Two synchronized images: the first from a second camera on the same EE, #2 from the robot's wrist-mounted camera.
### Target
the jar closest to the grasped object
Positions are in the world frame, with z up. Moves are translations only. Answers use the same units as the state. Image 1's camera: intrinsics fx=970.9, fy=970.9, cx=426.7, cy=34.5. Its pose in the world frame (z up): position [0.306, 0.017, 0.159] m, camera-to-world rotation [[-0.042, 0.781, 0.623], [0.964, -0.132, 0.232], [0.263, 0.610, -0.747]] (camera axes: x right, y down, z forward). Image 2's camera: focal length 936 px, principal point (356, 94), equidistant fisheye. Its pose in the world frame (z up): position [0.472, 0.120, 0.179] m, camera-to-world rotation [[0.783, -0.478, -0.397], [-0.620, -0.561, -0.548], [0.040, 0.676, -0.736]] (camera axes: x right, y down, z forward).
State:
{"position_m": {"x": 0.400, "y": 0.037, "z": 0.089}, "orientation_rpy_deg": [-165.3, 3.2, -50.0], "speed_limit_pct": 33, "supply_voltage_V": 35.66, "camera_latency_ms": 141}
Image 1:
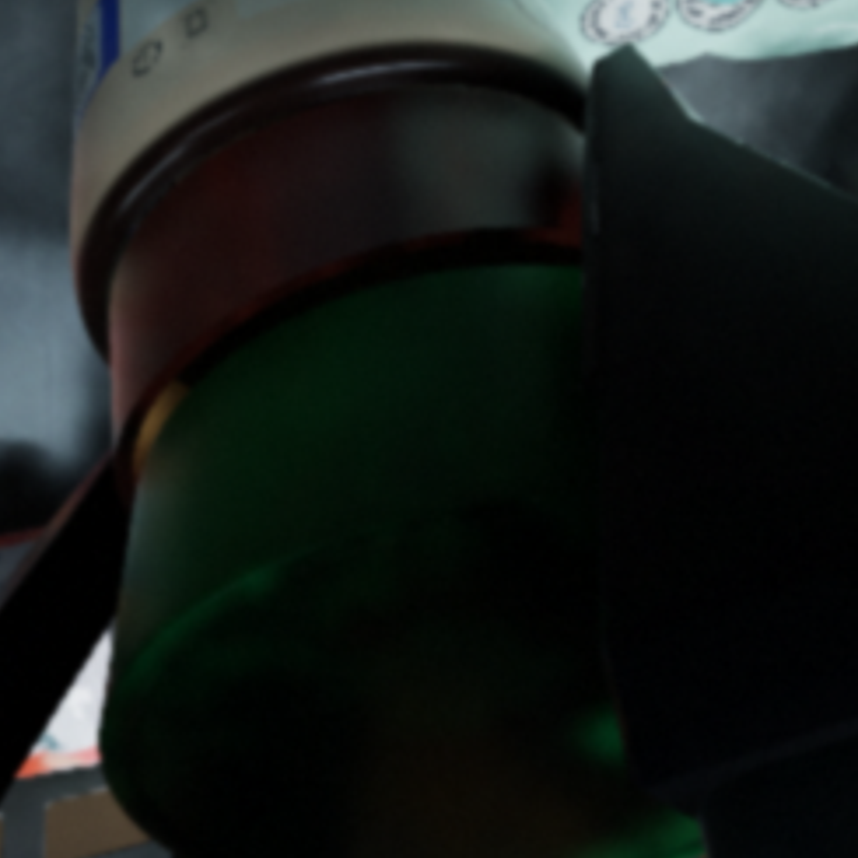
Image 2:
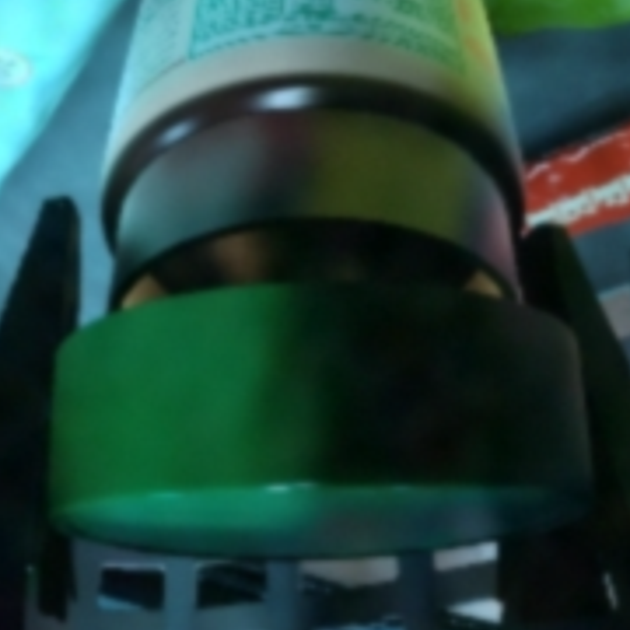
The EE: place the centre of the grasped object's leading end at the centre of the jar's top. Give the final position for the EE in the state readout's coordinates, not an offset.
{"x": 0.396, "y": 0.032, "z": 0.081}
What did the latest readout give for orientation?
[-165.3, 3.2, -50.0]
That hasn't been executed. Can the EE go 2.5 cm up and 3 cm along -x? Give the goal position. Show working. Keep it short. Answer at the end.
Now at {"x": 0.400, "y": 0.037, "z": 0.089}
Move by {"x": -0.030, "y": 0.000, "z": 0.025}
x: 0.400 - 0.030 = 0.370
y: 0.037 + 0.000 = 0.037
z: 0.089 + 0.025 = 0.114
=> {"x": 0.370, "y": 0.037, "z": 0.114}
